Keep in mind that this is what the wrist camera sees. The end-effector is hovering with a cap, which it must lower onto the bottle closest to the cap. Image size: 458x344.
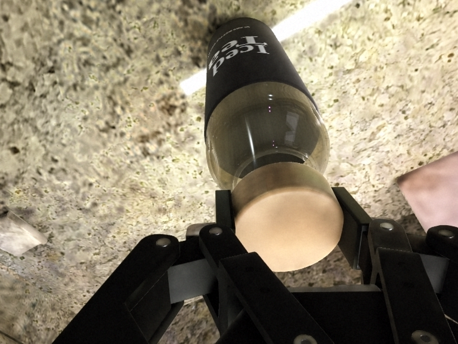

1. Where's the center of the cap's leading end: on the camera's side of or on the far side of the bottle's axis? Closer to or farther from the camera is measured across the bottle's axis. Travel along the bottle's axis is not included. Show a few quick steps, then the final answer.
Leading end at (279, 204), bottle at (275, 186)
Gap along the axis ≈ 3.3 mm
Pushed straight on, it lands at (278, 199)
Its miss has a component of 13.9 px away from the camera
Scale that way ≈ 1.61 px/mm
Offset = 13.9 / 1.61 = 8.6 mm
So: Far side

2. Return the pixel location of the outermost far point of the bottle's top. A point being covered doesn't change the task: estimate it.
(283, 217)

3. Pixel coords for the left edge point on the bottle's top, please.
(233, 196)

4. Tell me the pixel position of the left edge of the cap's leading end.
(229, 216)

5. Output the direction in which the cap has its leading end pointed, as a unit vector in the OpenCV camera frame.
[-0.05, -0.55, 0.84]

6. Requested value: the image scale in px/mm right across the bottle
2.1

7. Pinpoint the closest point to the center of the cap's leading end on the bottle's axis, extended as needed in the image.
(276, 190)

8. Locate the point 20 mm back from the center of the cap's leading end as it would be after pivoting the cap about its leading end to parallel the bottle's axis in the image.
(286, 233)
